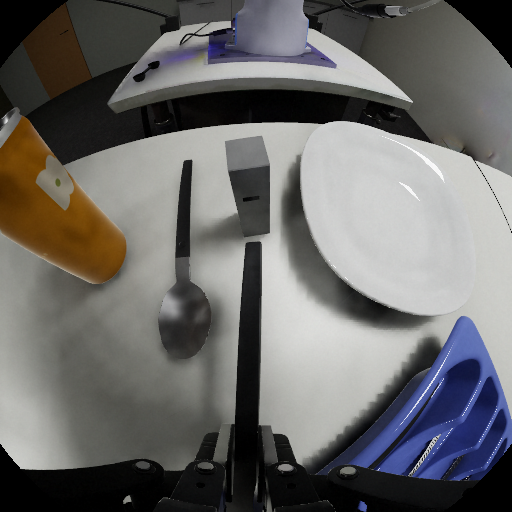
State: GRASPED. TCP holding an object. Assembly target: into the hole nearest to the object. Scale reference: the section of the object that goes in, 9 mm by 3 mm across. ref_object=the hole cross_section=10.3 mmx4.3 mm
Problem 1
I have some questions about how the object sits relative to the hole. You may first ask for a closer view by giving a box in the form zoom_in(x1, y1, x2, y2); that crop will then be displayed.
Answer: zoom_in(170, 150, 330, 310)
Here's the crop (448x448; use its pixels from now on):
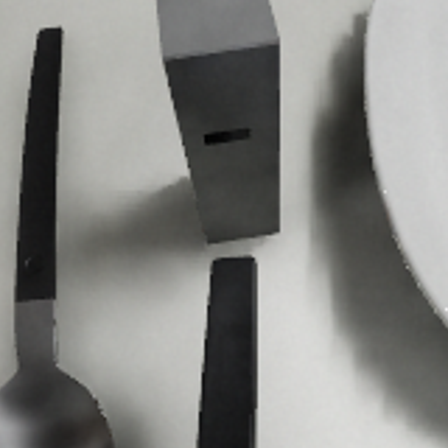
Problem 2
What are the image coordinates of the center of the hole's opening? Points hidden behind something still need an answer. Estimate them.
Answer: x=227, y=136
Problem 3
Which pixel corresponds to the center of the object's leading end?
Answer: x=234, y=257
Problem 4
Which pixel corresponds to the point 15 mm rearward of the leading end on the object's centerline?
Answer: x=231, y=333
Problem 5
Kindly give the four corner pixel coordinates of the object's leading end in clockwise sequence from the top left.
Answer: x=211, y=256, x=254, y=252, x=258, y=259, x=215, y=262
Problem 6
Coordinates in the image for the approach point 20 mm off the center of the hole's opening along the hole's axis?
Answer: x=240, y=214
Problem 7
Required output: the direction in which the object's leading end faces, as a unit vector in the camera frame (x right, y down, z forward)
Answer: [0.04, -0.92, 0.38]
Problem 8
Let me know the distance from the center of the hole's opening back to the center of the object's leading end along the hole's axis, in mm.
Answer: 32.4 mm
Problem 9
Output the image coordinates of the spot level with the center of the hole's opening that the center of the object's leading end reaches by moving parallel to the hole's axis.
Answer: x=213, y=121
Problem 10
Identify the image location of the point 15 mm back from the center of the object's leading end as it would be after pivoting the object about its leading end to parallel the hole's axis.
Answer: x=246, y=333
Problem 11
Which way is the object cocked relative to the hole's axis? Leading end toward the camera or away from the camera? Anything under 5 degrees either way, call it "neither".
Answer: neither
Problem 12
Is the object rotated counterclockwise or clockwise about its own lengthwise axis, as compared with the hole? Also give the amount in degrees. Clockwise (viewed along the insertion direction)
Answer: Unclear from this view: probably between 6.0 degrees counterclockwise and 34.0 degrees counterclockwise. I'd look again from closer, or from another side.
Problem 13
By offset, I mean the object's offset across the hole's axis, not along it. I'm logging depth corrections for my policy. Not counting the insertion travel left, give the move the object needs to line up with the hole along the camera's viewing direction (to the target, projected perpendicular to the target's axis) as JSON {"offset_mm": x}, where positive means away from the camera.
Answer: {"offset_mm": 6.4}
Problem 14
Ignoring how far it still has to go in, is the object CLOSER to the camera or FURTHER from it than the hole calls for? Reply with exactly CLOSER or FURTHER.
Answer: CLOSER
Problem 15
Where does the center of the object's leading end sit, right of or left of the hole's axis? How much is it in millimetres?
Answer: Left, 2.5 mm
